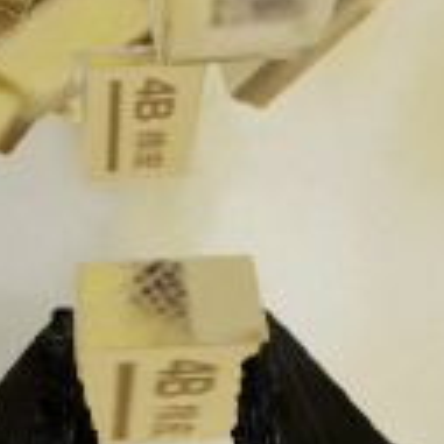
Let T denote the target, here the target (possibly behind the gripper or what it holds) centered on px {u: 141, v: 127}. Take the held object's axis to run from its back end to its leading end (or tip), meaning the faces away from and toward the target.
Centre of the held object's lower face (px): (155, 317)
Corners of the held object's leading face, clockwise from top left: (73, 257), (254, 250), (218, 363), (76, 371)
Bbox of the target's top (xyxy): [81, 59, 210, 185]
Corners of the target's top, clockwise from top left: (81, 65), (210, 59), (190, 177), (82, 185)
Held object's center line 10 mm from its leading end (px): (163, 393)
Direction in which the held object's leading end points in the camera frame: [-0.08, -0.73, 0.68]
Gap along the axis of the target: 3.0 cm
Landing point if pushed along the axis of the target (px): (129, 145)
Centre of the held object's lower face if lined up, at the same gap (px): (171, 300)
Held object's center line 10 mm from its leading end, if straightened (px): (167, 392)
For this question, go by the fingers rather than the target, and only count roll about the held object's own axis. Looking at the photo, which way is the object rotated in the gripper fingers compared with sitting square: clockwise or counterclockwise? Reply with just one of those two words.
clockwise
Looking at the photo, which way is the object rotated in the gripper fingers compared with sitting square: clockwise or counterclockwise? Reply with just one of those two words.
clockwise
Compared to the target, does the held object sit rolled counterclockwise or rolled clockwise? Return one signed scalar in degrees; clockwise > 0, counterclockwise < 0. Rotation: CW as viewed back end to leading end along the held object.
0
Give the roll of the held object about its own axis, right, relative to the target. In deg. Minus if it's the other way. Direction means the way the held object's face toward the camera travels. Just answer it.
0
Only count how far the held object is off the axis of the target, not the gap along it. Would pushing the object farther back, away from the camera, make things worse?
Yes
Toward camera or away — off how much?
4 mm away from the camera.
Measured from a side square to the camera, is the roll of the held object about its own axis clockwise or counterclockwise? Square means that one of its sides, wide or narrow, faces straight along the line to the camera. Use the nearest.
Clockwise
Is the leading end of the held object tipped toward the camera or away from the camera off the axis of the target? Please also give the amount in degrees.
0°
